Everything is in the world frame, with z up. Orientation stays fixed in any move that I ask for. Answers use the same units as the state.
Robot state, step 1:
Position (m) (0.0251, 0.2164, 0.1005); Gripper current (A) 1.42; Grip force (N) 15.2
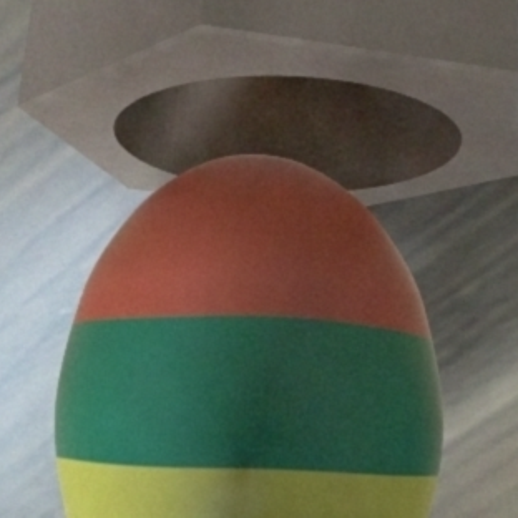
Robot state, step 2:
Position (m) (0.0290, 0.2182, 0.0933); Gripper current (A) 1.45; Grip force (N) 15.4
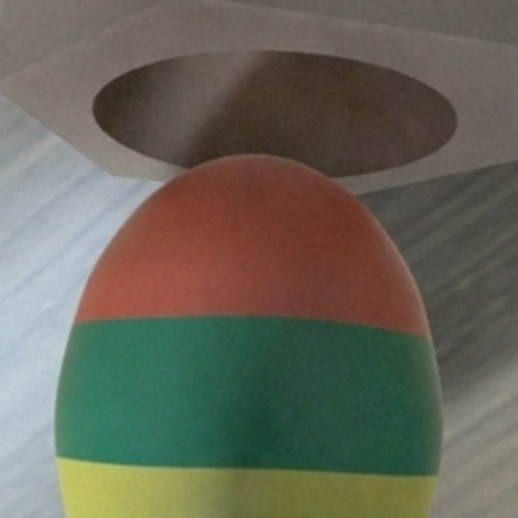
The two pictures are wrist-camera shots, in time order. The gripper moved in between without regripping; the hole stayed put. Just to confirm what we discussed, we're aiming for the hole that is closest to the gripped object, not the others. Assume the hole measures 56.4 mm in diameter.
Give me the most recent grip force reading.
15.4 N
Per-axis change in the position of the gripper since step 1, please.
(0.0039, 0.0018, -0.0072)
